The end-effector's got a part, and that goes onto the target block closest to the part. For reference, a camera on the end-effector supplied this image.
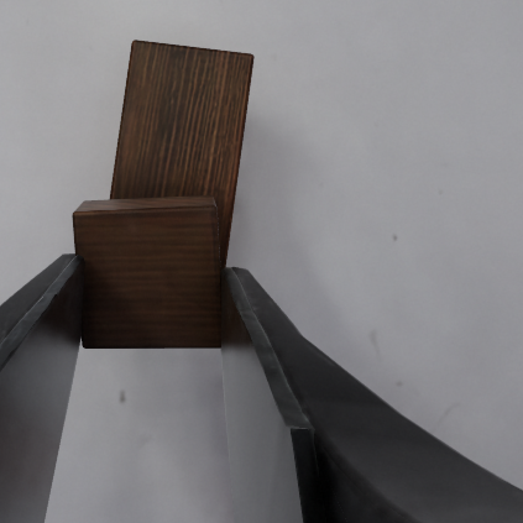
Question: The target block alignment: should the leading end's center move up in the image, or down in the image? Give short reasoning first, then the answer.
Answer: Leading end at [150, 261], target block at [176, 168]
Gap along the axis ≈ 6.2 mm
Pushed straight on, it lands at [150, 257]
Its miss has a component of 89.6 px down in the image
Scale that way ≈ 4.16 px/mm
Offset = 89.6 / 4.16 = 21.5 mm
Answer: Up
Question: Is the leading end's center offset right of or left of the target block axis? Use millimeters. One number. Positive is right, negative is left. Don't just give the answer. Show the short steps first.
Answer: Leading end at [150, 261], target block at [176, 168]
Gap along the axis ≈ 6.2 mm
Pushed straight on, it lands at [150, 257]
Its miss has a component of 26.4 px left
Scale that way ≈ 4.18 px/mm
Offset = 26.4 / 4.18 = 6.3 mm
Answer: -6.3
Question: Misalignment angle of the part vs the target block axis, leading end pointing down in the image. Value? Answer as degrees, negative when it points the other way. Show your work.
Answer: Leading end at [150, 261]
10 mm back along its center line: [148, 273]
If it were straight, that would be at [151, 267]
The difference has a component of 6.3 px down in the image
At about 4.7 px/mm, that's 6.3 / 4.7 = 1.3 mm
Its back end leans asin(1.3 / 10) = 7° that way, so its leading end points up in the image
Answer: -7
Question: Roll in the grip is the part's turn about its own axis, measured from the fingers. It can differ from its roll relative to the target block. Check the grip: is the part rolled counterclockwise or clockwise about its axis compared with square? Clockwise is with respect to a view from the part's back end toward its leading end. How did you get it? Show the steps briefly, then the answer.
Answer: Across its leading end, its midline runs from [86, 262] to [216, 259]
Square in the fingers, that would run from [86, 257] to [217, 265]
So it's rolled about 5° counterclockwise
Answer: Counterclockwise
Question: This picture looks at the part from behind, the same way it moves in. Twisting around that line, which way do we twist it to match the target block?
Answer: Clockwise.
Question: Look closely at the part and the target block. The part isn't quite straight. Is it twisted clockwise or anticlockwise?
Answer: anticlockwise
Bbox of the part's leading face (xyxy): [82, 194, 220, 324]
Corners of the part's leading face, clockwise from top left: [82, 200], [213, 194], [220, 323], [91, 324]
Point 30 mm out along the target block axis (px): [185, 165]
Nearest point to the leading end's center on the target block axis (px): [177, 167]
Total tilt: 8 degrees
